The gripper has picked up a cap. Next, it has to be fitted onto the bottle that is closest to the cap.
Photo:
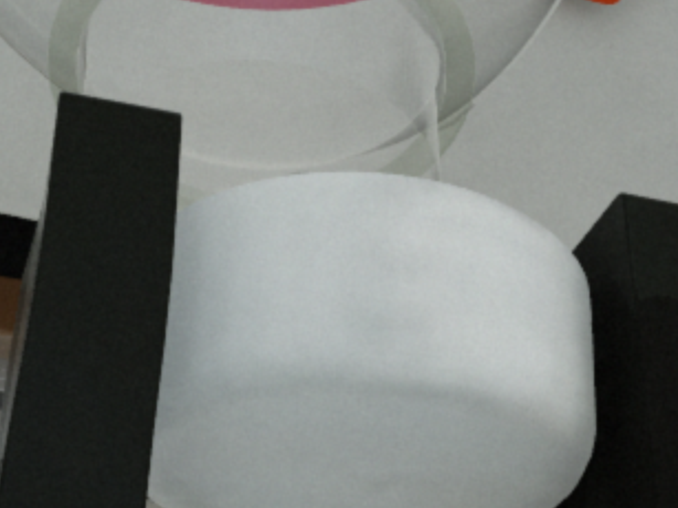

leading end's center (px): (352,301)
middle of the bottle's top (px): (255,199)
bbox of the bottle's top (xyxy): [67, 60, 442, 313]
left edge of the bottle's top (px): (68,195)
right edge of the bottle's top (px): (443,202)
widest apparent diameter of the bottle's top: 375 px
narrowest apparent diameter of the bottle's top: 253 px
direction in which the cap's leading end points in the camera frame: [0.06, -0.84, 0.54]
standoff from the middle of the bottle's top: 3 mm
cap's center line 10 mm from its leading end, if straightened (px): (353,439)
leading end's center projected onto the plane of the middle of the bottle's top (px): (351,259)

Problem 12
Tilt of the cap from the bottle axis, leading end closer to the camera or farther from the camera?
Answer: closer

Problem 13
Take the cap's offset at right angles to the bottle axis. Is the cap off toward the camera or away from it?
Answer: away

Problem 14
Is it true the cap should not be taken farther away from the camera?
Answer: Yes

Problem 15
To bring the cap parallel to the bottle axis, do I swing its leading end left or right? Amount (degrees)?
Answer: left, 1 degree
